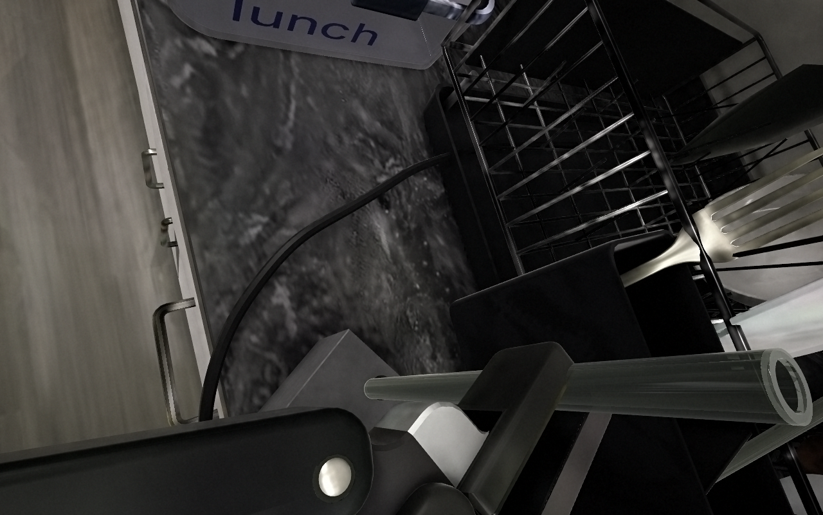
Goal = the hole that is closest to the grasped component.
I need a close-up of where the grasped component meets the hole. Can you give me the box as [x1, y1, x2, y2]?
[330, 330, 430, 430]
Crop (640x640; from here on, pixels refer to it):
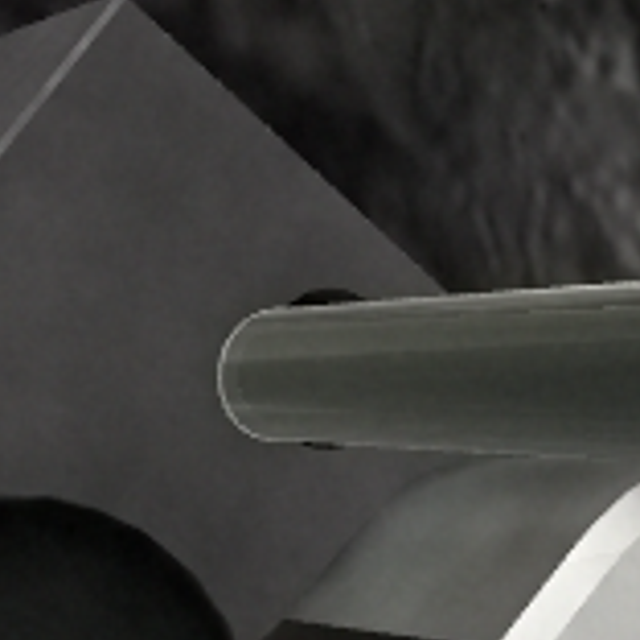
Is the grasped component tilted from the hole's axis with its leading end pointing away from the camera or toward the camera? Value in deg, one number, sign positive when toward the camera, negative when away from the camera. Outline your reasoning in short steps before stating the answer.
If it were straight, the grasped component would be seen about 24° from end-on
It's seen about 20° from end-on
Its back end leans 24 - 20 = 4° toward the camera, so its leading end points away from the camera
Final answer: -4
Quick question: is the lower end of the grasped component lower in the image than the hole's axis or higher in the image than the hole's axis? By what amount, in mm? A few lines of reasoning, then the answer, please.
Leading end at (276, 373), hole at (329, 368)
Gap along the axis ≈ 2.2 mm
Pushed straight in, it lands at (265, 373)
Its miss has a component of 5.6 px down in the image
Scale that way ≈ 13.3 px/mm
Offset = 5.6 / 13.3 = 0.4 mm
Final answer: Lower, 0.4 mm
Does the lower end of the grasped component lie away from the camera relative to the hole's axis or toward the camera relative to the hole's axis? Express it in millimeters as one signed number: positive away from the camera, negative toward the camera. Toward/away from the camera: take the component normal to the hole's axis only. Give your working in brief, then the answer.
Leading end at (276, 373), hole at (329, 368)
Gap along the axis ≈ 2.2 mm
Pushed straight in, it lands at (265, 373)
Its miss has a component of 64.0 px toward the camera
Scale that way ≈ 11.36 px/mm
Offset = 64.0 / 11.36 = 5.6 mm
Final answer: -5.6
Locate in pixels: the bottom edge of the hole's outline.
(327, 449)
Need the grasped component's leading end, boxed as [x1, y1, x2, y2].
[218, 308, 334, 440]
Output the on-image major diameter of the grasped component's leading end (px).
132 px
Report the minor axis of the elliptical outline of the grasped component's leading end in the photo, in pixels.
116 px
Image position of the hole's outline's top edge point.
(331, 288)
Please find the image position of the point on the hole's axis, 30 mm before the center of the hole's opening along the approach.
(512, 366)
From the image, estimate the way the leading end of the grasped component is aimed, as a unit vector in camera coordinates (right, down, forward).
[-0.44, 0.31, 0.85]
